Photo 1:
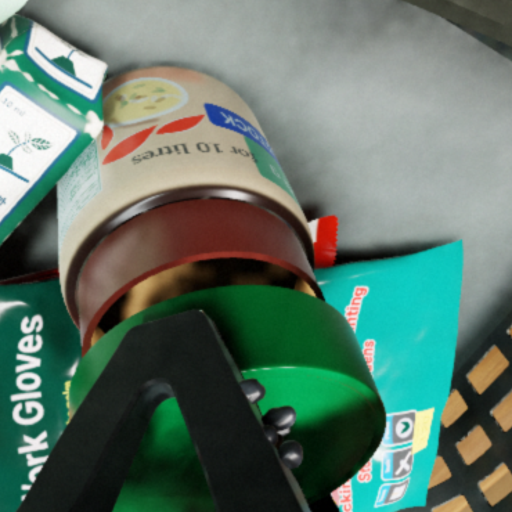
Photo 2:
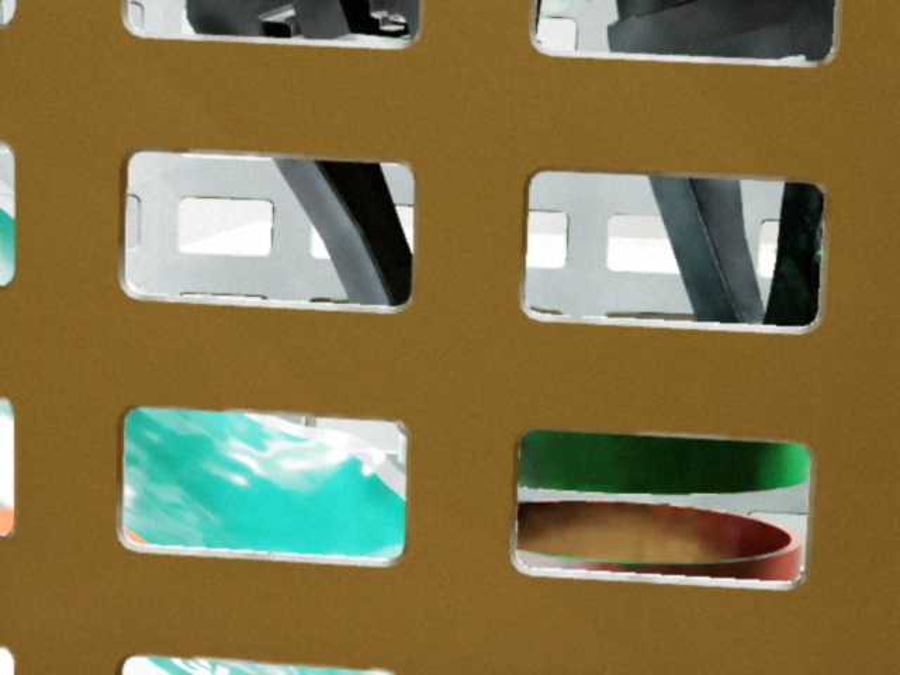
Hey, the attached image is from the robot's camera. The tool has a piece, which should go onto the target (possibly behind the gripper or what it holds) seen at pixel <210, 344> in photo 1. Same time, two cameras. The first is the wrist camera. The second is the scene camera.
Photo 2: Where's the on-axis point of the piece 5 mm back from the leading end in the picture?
[605, 435]

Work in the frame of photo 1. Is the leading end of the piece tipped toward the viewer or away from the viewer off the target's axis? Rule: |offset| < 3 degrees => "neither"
neither

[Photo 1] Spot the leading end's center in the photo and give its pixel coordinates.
[221, 388]

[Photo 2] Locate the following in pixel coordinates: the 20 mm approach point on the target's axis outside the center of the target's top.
[626, 408]

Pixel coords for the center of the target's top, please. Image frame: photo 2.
[620, 529]

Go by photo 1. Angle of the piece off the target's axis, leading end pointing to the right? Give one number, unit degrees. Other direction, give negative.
+1

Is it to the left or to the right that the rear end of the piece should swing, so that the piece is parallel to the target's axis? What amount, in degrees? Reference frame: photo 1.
1 degree right

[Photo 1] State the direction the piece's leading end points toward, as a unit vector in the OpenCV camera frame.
[-0.25, -0.71, 0.66]

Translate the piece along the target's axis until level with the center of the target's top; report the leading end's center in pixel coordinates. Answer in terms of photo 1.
[212, 353]

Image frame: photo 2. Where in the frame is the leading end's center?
[603, 465]

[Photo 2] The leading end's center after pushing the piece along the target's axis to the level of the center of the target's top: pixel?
[601, 529]

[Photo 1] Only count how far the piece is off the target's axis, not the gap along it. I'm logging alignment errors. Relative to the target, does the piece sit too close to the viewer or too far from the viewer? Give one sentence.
It sits too far from the viewer.

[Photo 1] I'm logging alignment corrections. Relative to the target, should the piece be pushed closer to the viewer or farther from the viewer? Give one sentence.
It should be pushed closer to the viewer.

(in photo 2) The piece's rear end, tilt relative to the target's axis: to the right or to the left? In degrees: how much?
0 degrees
